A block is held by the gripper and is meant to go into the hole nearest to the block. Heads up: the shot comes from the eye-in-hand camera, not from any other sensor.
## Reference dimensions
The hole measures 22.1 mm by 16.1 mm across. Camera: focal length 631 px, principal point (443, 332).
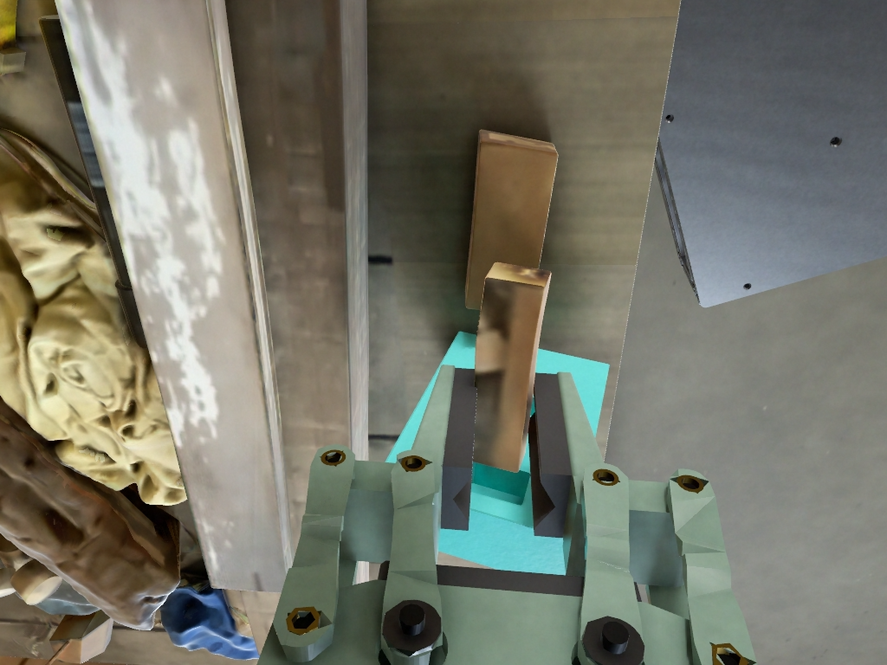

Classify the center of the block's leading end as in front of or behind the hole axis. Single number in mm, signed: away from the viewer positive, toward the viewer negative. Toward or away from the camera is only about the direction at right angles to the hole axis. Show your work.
Leading end at (498, 458), hole at (496, 480)
Gap along the axis ≈ 13.8 mm
Pushed straight in, it lands at (495, 486)
Its miss has a component of 5.9 px toward the viewer
Scale that way ≈ 2.15 px/mm
Offset = 5.9 / 2.15 = 2.7 mm
So: -2.7
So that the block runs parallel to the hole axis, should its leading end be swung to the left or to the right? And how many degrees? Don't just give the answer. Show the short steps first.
Leading end at (498, 458)
50 mm back along its center line: (509, 337)
If it were straight, that would be at (513, 338)
The difference has a component of 3.9 px to the left
At about 3.43 px/mm, that's 3.9 / 3.43 = 1.1 mm
Its tail end leans asin(1.1 / 50) = 1° that way, so its leading end points to the right
So: 1° left
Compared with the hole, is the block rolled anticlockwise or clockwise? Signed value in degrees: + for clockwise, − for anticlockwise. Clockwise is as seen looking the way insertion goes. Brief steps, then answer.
Across its leading end, its midline runs from (476, 452) to (522, 465)
Matched to the hole, that would run from (476, 452) to (522, 464)
So it's rolled about 2° clockwise
So: 2
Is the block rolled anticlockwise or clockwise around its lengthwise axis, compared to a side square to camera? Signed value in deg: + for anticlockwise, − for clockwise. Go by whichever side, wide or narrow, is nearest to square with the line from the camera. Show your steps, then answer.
Across its leading end, its midline runs from (476, 452) to (522, 465)
Square to the camera, that would run from (475, 455) to (522, 461)
So it's rolled about 13° clockwise
So: -13
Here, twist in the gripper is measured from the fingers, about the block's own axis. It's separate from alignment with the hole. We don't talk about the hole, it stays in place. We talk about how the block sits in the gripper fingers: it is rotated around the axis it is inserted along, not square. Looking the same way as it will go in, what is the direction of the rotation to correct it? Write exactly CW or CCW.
CCW
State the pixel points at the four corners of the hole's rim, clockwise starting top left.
(473, 456), (531, 472), (521, 506), (460, 488)
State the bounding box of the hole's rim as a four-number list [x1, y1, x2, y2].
[460, 456, 531, 506]
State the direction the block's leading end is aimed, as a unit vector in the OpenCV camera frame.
[-0.01, 0.82, 0.57]
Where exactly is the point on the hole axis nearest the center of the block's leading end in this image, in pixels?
(500, 452)
